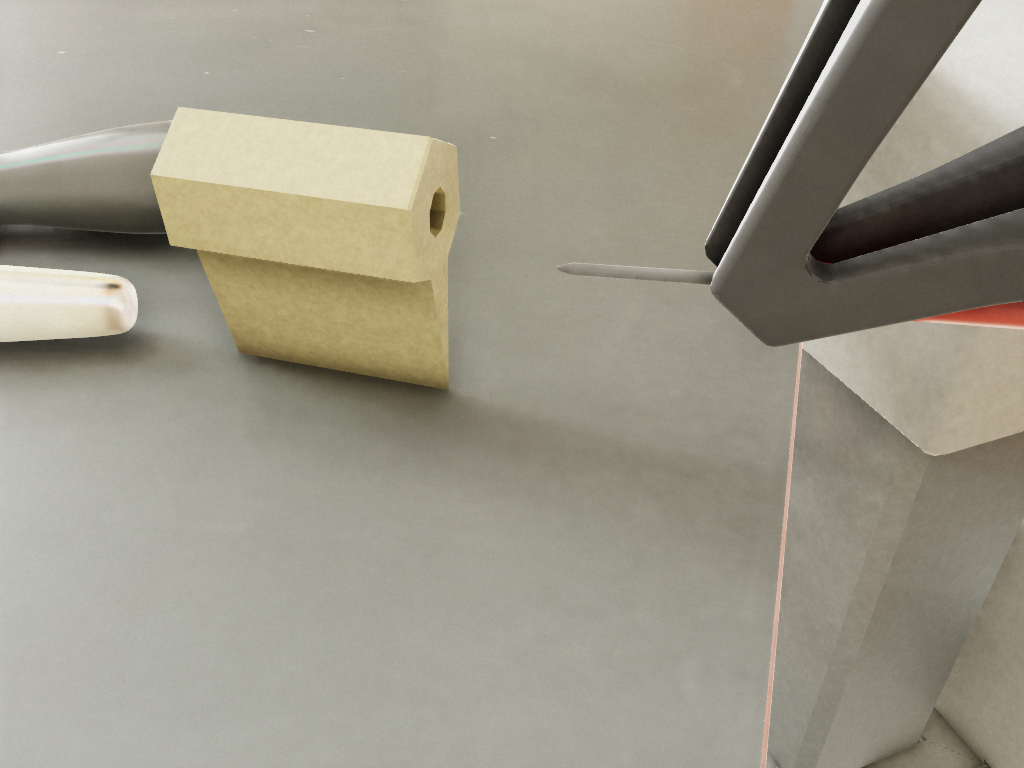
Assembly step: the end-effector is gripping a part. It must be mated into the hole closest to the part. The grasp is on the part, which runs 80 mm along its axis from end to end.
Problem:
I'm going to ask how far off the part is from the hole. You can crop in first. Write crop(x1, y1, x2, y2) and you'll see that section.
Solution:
crop(280, 70, 680, 470)
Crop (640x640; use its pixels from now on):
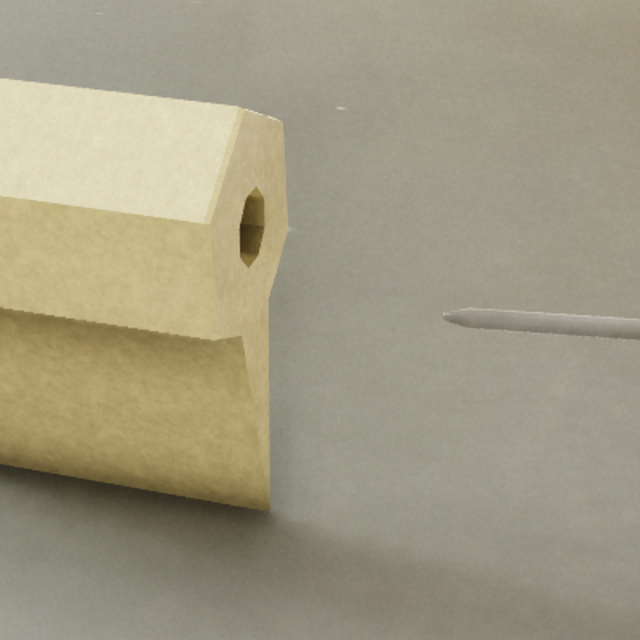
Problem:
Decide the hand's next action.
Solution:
Tilt the part's rear end 4° toward the bottom of the picture and 4° to the far side, pivoting on its leading end. Move the part 6.3 mm toward the top of the picture and 5.9 mm to the near side. Then slide it straight in.
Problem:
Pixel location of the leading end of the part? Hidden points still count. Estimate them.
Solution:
(443, 316)
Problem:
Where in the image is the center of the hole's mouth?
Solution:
(252, 227)
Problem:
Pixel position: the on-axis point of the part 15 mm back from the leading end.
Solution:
(585, 326)
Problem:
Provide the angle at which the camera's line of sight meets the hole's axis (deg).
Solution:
72
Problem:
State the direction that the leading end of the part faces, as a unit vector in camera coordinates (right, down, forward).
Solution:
[-0.96, -0.10, 0.28]
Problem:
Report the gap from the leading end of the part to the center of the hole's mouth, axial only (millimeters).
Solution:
20.1
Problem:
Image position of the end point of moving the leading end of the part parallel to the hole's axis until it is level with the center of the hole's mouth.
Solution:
(261, 290)
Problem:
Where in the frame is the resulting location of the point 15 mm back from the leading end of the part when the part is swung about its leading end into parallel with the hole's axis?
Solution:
(585, 337)
